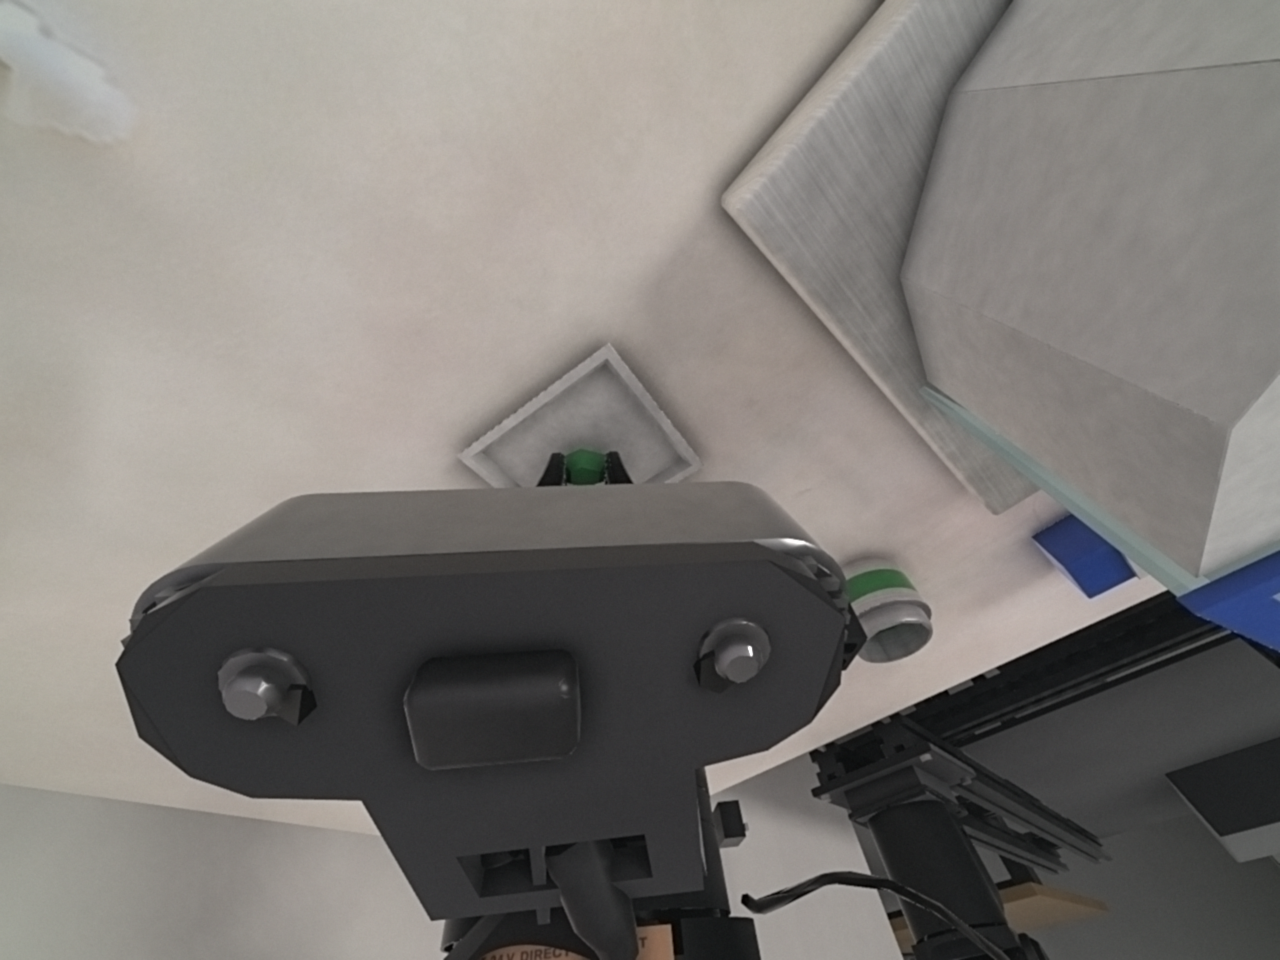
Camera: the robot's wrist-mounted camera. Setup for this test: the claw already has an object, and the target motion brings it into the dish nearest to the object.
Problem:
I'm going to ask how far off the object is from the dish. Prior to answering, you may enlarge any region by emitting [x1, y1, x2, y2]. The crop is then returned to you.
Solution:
[390, 200, 840, 650]
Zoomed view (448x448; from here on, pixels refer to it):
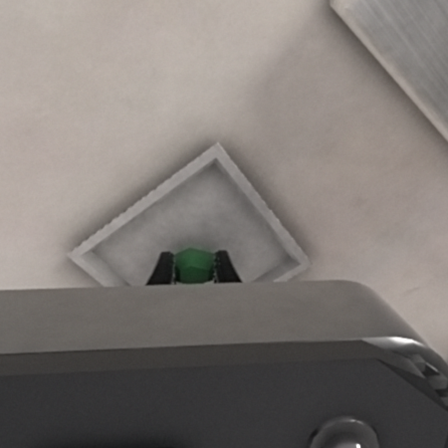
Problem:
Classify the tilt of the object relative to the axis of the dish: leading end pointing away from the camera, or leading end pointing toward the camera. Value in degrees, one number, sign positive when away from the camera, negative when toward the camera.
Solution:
4
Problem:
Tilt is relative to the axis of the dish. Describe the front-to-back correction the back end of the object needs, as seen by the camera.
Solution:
Leaning away from the camera
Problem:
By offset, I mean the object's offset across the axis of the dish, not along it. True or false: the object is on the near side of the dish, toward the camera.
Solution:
True
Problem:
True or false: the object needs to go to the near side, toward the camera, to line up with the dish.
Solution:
False
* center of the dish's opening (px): (194, 260)
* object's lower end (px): (194, 260)
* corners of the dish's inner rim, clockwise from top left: (80, 256), (215, 158), (300, 263), (177, 338)
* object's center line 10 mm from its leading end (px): (193, 272)
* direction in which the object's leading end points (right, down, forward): [-0.09, -0.54, 0.83]
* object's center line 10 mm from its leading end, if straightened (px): (194, 274)
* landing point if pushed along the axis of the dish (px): (194, 254)
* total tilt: 4°
